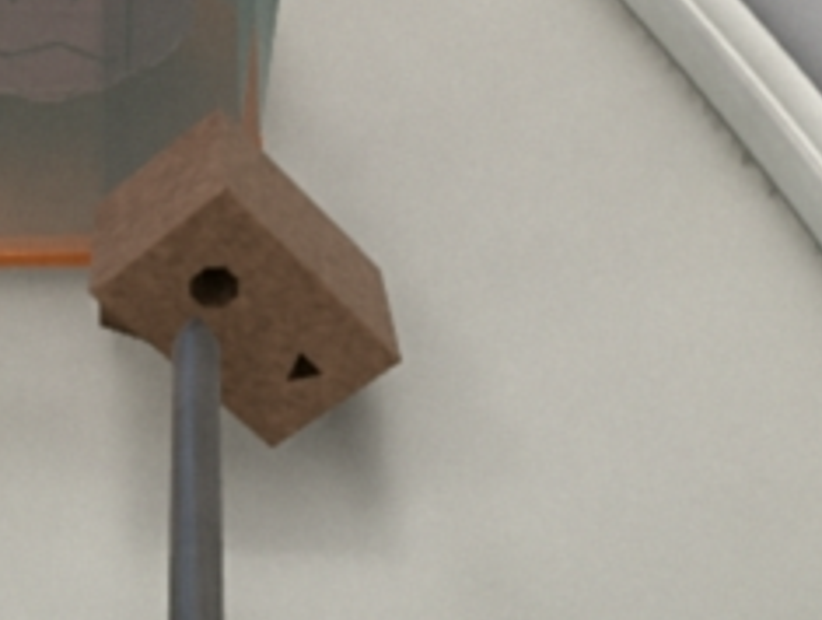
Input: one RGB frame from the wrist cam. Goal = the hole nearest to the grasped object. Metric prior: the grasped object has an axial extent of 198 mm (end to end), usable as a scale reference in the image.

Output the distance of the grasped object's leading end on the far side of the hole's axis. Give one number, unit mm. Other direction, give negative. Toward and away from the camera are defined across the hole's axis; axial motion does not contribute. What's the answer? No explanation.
-1.8
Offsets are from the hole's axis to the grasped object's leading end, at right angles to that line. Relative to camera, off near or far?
Near
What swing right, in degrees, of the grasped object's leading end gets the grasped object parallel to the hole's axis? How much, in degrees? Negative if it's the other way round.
-1
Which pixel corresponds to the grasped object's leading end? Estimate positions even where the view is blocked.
(195, 322)
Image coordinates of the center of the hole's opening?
(214, 287)
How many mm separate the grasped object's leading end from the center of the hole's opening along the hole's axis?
12.0 mm
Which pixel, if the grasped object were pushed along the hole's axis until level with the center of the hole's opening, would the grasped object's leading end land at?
(194, 277)
